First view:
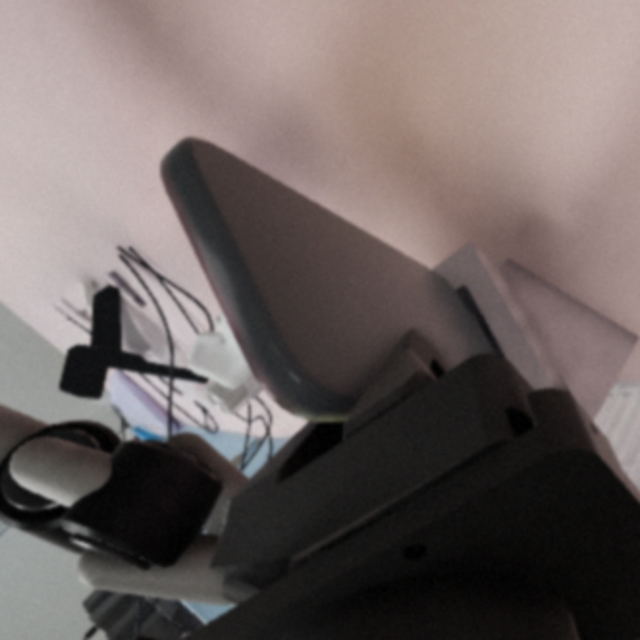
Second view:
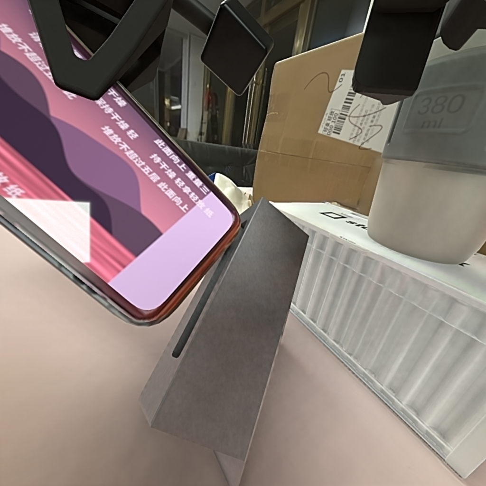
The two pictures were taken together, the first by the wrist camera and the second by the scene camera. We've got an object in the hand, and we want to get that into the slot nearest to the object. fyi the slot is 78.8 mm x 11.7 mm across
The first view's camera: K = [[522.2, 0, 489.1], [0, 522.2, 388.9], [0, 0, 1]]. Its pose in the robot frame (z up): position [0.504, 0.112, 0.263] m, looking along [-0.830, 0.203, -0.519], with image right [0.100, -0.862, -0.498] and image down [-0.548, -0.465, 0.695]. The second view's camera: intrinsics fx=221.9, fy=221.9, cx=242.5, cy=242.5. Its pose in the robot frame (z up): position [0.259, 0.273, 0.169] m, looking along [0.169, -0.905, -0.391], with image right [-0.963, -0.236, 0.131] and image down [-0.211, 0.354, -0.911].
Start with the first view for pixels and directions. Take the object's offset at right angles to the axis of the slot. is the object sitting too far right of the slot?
no
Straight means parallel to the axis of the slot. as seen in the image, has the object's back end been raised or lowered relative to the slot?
it's been lowered.
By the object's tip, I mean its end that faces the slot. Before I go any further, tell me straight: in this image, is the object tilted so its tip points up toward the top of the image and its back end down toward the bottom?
Yes
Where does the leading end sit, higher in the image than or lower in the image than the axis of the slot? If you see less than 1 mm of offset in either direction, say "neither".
neither
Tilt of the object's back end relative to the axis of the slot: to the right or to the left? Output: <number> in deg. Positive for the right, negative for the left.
4
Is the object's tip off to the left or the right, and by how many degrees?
The left, 4°
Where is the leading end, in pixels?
x=477, y=344
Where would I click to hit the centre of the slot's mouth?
x=487, y=346
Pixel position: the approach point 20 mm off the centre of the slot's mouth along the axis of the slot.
x=470, y=335
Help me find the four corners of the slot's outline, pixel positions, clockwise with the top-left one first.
x=448, y=295, x=464, y=283, x=530, y=403, x=511, y=415
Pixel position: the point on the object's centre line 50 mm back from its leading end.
x=437, y=332
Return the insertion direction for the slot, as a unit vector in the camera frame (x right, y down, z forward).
[0.40, 0.19, 0.90]
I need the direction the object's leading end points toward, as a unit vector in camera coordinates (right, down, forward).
[0.32, 0.03, 0.95]
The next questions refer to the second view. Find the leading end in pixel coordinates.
x=206, y=271
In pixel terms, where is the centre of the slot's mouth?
x=215, y=277
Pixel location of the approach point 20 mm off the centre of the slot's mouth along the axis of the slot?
x=181, y=255
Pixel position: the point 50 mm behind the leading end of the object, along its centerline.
x=126, y=195
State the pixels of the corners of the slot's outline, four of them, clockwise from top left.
x=238, y=225, x=248, y=218, x=178, y=359, x=170, y=355
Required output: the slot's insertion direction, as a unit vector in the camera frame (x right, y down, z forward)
[0.77, 0.57, 0.29]
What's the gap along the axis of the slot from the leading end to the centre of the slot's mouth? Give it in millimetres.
6.2 mm
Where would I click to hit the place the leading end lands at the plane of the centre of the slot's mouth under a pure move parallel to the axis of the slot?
x=216, y=278
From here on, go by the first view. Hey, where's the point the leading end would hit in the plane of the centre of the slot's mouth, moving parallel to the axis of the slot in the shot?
x=482, y=347
